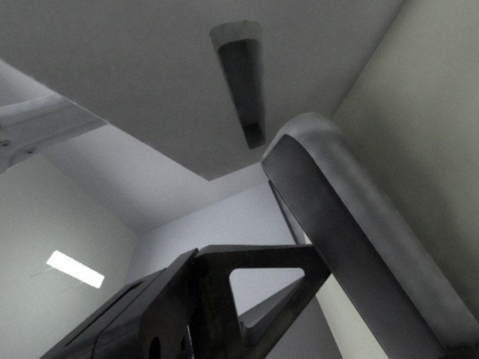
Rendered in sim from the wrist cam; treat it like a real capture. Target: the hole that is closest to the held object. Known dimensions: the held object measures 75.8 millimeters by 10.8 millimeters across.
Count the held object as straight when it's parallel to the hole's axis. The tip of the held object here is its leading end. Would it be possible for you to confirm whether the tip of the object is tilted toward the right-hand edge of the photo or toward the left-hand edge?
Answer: It is tilted toward the left-hand edge.
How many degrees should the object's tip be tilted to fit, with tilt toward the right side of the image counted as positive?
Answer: 11°
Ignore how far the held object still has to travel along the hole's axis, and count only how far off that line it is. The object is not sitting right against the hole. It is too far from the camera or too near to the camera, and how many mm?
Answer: Too far from the camera, by 1.6 mm.
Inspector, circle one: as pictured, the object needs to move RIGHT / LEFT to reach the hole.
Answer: Left
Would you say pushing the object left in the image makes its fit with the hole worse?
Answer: No
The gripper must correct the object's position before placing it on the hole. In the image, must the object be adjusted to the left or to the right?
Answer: To the left
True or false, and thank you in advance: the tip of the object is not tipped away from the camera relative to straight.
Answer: True
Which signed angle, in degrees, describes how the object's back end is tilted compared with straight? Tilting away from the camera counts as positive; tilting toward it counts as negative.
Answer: +14°
